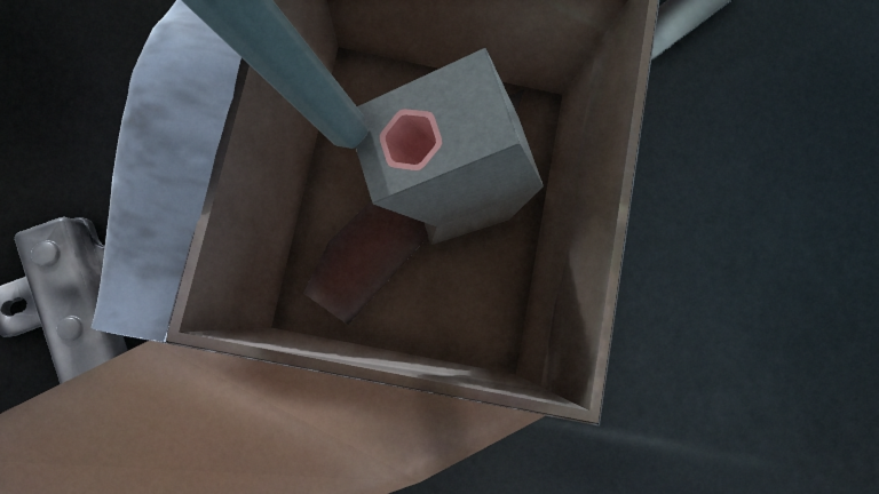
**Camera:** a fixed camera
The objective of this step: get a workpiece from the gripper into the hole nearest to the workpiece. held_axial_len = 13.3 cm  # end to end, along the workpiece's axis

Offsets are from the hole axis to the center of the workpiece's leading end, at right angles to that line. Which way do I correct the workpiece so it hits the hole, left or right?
right
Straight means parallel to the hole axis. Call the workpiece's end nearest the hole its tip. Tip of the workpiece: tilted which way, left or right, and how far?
6° to the left
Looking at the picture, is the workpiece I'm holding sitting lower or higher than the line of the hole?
higher
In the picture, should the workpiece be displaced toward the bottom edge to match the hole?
Yes
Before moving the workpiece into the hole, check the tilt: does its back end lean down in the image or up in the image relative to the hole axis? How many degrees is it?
Up, 5°
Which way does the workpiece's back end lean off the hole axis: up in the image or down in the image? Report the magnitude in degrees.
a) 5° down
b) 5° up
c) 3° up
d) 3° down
b
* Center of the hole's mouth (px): (410, 139)
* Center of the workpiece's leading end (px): (349, 130)
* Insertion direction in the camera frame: [0.29, 0.07, 0.96]
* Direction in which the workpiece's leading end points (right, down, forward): [0.18, 0.16, 0.97]
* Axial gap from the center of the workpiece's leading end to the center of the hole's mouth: 2 mm
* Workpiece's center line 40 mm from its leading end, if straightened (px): (220, 50)
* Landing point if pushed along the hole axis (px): (353, 133)
